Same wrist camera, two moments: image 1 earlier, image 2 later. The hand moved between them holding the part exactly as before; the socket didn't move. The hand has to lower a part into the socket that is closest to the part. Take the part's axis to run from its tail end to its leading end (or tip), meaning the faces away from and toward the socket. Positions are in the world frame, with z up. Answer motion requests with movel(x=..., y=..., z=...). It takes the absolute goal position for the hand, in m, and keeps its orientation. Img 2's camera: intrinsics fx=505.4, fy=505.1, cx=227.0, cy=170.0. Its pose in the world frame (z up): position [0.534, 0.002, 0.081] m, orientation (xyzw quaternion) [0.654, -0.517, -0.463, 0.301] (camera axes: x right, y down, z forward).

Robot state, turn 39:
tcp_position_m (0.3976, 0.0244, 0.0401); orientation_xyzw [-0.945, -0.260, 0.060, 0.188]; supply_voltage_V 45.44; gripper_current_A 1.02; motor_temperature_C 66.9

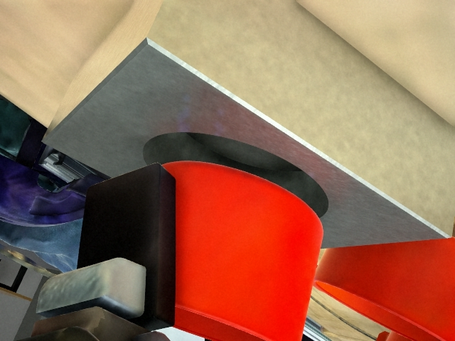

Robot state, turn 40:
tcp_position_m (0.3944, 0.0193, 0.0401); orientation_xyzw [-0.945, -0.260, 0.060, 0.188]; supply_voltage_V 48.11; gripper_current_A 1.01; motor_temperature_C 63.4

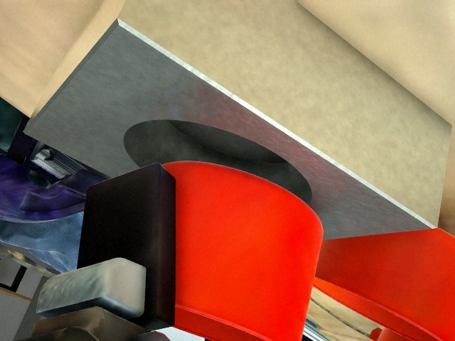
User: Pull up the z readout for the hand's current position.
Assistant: 0.0401 m
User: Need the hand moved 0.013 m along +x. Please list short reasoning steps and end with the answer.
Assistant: Now at (0.3944, 0.0193, 0.0401)
Move by (0.0130, 0.0000, 0.0000)
x: 0.3944 + 0.0130 = 0.4074
y: 0.0193 + 0.0000 = 0.0193
z: 0.0401 + 0.0000 = 0.0401
So: movel(x=0.4074, y=0.0193, z=0.0401)
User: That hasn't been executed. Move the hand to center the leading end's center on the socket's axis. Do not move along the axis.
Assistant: movel(x=0.4012, y=0.0264, z=0.0401)
